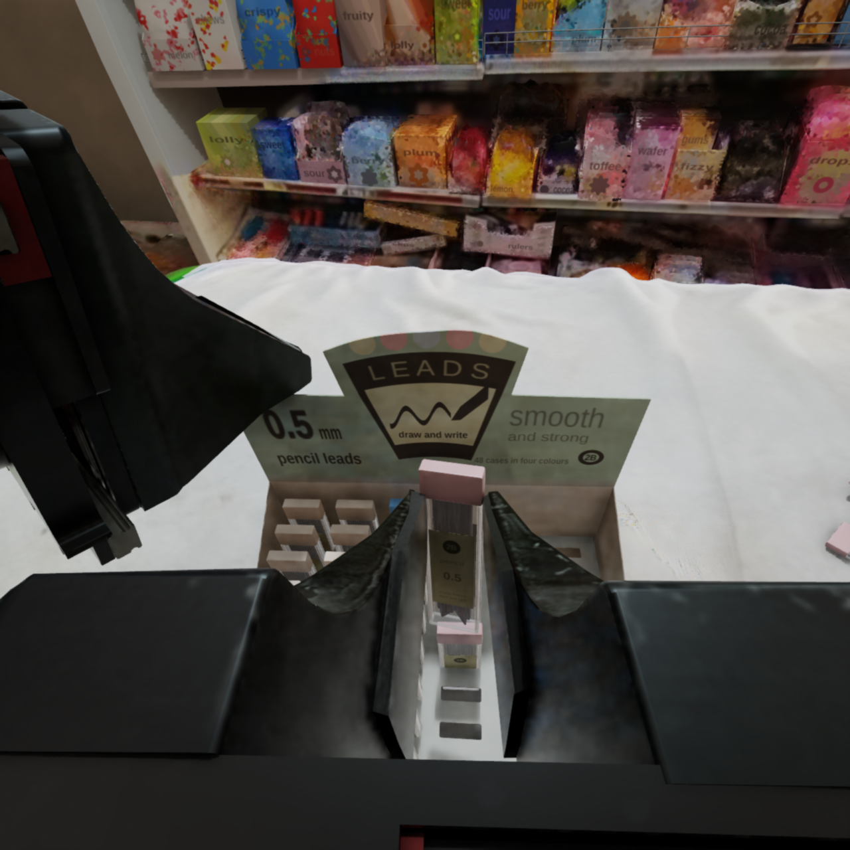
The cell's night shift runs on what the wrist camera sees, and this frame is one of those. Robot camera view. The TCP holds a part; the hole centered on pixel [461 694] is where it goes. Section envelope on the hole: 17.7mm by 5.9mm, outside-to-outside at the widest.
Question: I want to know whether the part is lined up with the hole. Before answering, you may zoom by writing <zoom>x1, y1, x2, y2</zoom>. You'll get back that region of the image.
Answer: <zoom>320, 450, 590, 720</zoom>
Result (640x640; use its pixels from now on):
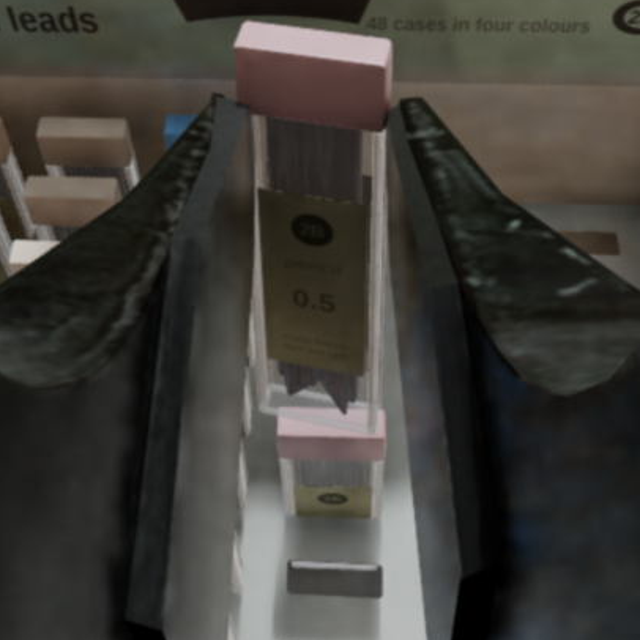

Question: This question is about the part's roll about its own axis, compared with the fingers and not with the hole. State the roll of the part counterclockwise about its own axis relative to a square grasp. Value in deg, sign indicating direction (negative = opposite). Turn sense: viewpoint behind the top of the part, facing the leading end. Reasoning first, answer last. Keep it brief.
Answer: Across its leading end, its midline runs from (262, 398) to (378, 421)
Square in the fingers, that would run from (260, 409) to (379, 410)
So it's rolled about 12° clockwise
Answer: -12

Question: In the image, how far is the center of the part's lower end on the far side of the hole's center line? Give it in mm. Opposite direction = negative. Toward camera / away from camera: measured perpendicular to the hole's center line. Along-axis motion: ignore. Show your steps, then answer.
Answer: Leading end at (319, 410), hole at (334, 579)
Gap along the axis ≈ 59.4 mm
Pushed straight in, it lands at (324, 534)
Its miss has a component of 44.6 px away from the camera
Scale that way ≈ 5.8 px/mm
Offset = 44.6 / 5.8 = 7.7 mm
Answer: +7.7

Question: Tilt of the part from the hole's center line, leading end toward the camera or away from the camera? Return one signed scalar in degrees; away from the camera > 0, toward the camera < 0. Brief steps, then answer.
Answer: If it were straight, the part would be seen about 22° from end-on
It's seen about 33° from end-on
Its top leans 33 - 22 = 11° away from the camera, so its leading end points toward the camera
Answer: -11

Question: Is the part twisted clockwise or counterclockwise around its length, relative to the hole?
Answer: clockwise

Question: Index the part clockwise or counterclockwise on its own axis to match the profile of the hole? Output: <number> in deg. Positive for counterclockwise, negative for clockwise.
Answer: +10

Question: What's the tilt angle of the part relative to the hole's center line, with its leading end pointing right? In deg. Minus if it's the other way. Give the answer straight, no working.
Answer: -1

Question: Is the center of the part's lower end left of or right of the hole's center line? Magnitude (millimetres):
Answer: left, 1.5 mm

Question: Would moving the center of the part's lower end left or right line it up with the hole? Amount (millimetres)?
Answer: right, 1.5 mm
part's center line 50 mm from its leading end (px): (315, 181)
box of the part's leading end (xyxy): [257, 383, 381, 438]
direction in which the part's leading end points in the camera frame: [0.04, 0.81, 0.58]
